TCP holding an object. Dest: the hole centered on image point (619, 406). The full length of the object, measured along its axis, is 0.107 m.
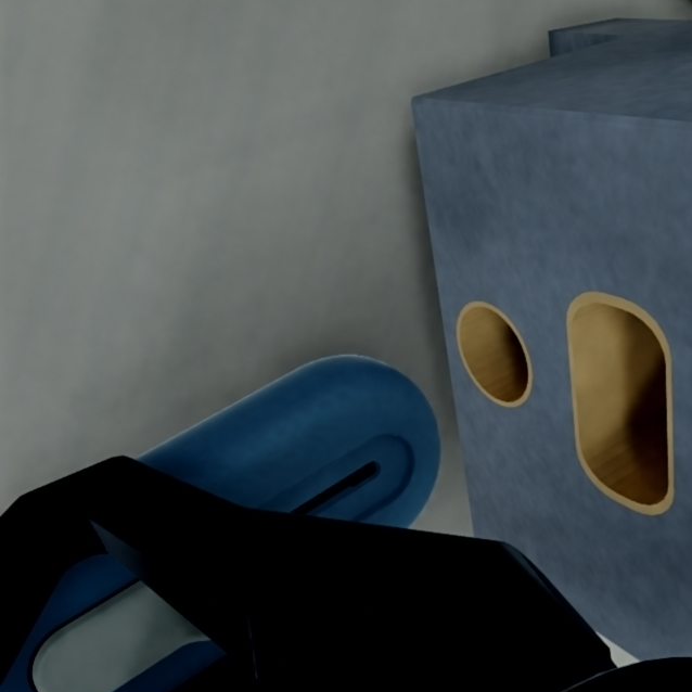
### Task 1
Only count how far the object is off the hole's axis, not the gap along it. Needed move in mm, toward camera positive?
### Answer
3 mm
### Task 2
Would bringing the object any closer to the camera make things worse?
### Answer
No
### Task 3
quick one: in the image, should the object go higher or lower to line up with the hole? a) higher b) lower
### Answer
b
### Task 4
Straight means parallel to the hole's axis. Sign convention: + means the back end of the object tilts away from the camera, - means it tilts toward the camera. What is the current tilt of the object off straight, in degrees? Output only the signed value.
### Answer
+6
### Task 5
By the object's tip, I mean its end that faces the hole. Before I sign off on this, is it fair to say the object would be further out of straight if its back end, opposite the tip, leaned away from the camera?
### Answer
Yes
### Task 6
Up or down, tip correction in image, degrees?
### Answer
Down 4°
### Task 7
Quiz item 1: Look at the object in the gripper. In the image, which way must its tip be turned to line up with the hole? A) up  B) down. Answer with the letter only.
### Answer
B
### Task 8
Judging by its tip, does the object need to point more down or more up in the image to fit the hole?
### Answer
down
